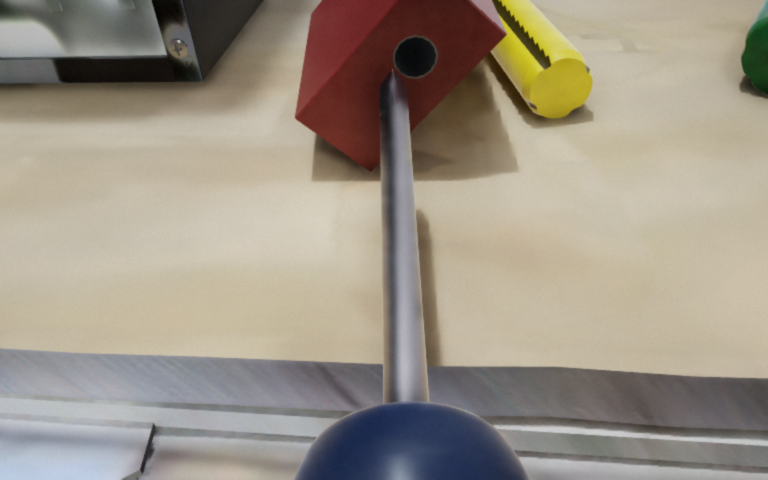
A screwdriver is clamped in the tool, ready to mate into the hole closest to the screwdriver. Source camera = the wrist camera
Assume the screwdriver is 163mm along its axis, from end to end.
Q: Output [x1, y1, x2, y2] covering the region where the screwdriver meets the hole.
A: [290, 0, 470, 180]
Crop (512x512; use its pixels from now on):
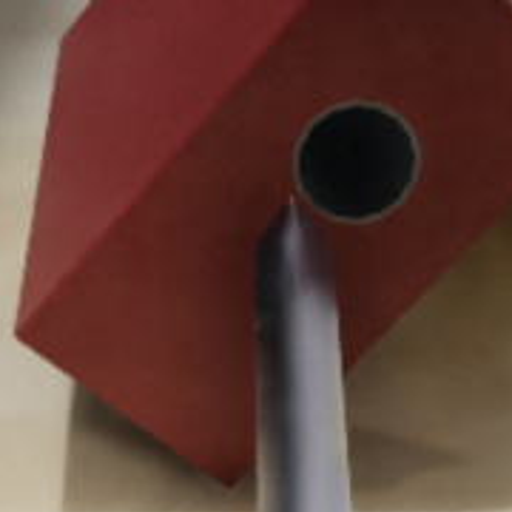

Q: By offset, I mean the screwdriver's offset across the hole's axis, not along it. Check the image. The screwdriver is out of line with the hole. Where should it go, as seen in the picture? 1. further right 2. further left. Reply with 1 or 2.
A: 1

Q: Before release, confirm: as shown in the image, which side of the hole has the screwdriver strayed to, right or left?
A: Left

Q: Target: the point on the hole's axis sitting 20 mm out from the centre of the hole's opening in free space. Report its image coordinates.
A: (378, 303)

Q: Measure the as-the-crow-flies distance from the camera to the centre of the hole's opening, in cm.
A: 13.2 cm

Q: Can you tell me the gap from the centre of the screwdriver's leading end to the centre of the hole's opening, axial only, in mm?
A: 10.5 mm

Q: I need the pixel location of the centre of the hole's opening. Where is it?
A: (356, 163)

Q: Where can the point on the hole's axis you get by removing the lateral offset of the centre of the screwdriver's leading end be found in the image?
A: (367, 232)

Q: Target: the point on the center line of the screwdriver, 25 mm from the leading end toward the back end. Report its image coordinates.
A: (300, 440)

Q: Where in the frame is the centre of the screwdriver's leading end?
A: (291, 205)

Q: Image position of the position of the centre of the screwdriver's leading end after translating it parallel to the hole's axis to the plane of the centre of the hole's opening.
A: (285, 137)

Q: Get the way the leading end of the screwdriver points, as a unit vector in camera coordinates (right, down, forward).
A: [-0.01, -0.68, 0.74]

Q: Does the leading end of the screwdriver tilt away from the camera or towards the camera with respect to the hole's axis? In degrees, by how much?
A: Towards, 4°

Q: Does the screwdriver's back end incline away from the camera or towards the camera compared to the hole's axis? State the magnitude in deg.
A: Away, 4°

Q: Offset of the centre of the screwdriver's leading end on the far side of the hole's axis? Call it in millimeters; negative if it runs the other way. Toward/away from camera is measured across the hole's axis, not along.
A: -2.5

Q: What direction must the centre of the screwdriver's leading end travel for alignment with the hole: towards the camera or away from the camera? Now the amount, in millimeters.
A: Away, 2.5 mm
